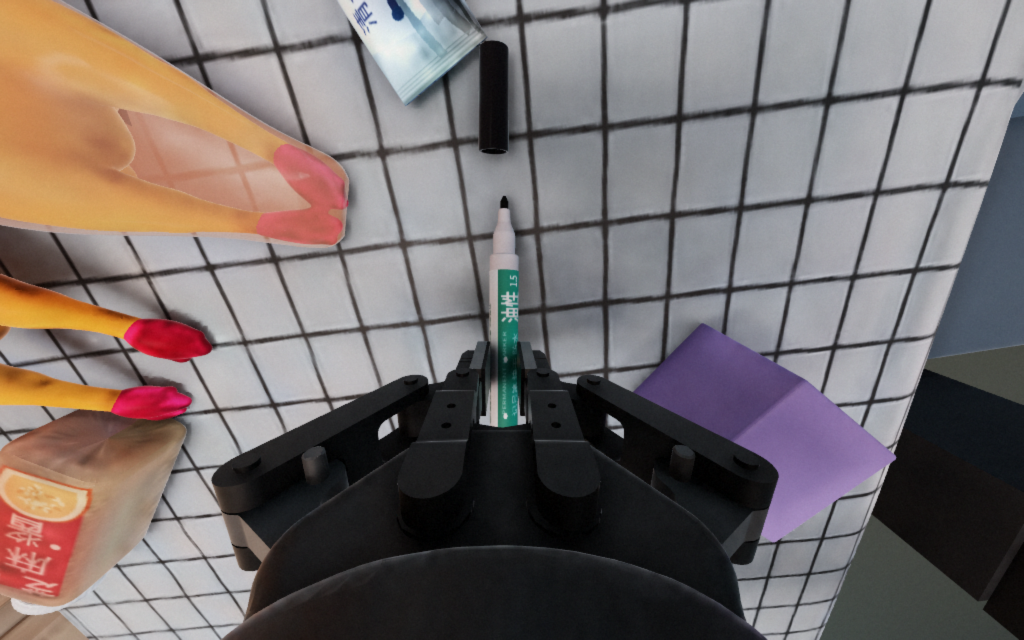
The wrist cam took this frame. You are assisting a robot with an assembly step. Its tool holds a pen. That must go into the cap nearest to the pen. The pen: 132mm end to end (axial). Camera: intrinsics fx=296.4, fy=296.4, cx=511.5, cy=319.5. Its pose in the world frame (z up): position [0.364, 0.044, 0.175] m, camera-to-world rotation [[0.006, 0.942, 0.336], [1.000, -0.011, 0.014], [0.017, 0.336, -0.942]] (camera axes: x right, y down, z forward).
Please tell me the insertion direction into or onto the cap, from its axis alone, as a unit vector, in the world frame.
[-1.00, 0.03, 0.00]
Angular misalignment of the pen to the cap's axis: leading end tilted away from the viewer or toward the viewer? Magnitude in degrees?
Away, 19 degrees
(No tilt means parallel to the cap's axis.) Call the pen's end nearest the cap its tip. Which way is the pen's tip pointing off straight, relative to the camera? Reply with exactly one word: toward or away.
away
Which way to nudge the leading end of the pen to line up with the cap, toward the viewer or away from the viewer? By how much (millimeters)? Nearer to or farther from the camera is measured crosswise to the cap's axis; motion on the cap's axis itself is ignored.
Hard to tell from this view: somewhere between 8.0 mm toward and 4.0 mm away. I'd look again from closer, or from another side.
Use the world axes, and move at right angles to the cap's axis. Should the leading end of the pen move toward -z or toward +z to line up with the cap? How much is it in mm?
Can't tell exactly from this view: probably between 6.0 mm -z and 5.0 mm +z. A closer look or another angle would help.
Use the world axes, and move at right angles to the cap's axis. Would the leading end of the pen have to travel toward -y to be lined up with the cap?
Yes
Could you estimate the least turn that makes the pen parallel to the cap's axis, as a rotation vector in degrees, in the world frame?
[1, 19, -1]
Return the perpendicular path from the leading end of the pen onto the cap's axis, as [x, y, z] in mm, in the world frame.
[-0.1, -5.5, 1.8]
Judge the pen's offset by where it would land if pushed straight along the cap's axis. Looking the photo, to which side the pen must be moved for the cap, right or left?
Left
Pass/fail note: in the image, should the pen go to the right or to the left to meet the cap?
To the left
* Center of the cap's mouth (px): [493, 151]
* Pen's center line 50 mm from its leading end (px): [504, 291]
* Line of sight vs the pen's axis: 68 degrees
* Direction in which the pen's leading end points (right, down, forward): [0.00, -1.00, -0.02]
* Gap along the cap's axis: 20.3 mm
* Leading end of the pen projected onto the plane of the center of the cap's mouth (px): [504, 152]
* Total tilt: 19 degrees
